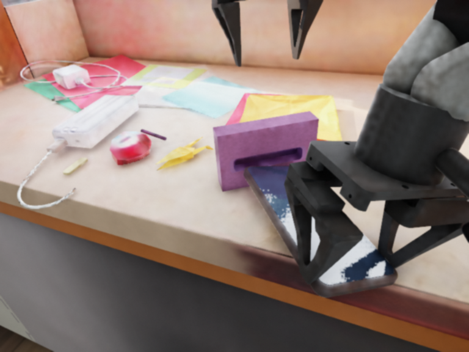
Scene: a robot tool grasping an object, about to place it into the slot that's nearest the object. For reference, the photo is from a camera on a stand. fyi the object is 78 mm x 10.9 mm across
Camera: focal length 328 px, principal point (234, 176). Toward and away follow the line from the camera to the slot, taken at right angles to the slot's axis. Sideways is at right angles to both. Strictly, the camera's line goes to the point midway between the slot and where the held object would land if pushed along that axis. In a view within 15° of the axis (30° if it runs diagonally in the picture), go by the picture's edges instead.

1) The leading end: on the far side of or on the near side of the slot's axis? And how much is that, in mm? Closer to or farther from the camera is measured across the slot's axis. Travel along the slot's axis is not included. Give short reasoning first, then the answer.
Leading end at (272, 168), slot at (268, 159)
Gap along the axis ≈ 4.8 mm
Pushed straight in, it lands at (270, 166)
Its miss has a component of 7.1 px to the far side
Scale that way ≈ 0.68 px/mm
Offset = 7.1 / 0.68 = 10.4 mm
Answer: 10.4 mm to the far side
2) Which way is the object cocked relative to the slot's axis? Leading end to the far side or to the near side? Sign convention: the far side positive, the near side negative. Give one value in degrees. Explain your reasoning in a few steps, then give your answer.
If it were straight, the object would be seen about 39° from end-on
It's seen about 42° from end-on
Its back end leans 42 - 39 = 3° to the far side, so its leading end points to the near side
Answer: -3
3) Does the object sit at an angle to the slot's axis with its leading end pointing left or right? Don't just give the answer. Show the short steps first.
Leading end at (272, 168)
50 mm back along its center line: (291, 194)
If it were straight, that would be at (288, 193)
The difference has a component of 2.1 px right
At about 0.96 px/mm, that's 2.1 / 0.96 = 2.2 mm
Its back end leans asin(2.2 / 50) = 3° that way, so its leading end points left
Answer: Left
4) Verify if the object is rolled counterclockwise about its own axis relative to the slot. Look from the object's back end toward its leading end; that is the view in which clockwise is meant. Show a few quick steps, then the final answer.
Across its leading end, its midline runs from (244, 169) to (298, 168)
Matched to the slot, that would run from (244, 175) to (299, 162)
So it's rolled about 14° clockwise
Answer: No
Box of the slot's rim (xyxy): [233, 146, 302, 172]
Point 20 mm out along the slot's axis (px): (274, 168)
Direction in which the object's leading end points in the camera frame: [-0.32, -0.55, 0.77]
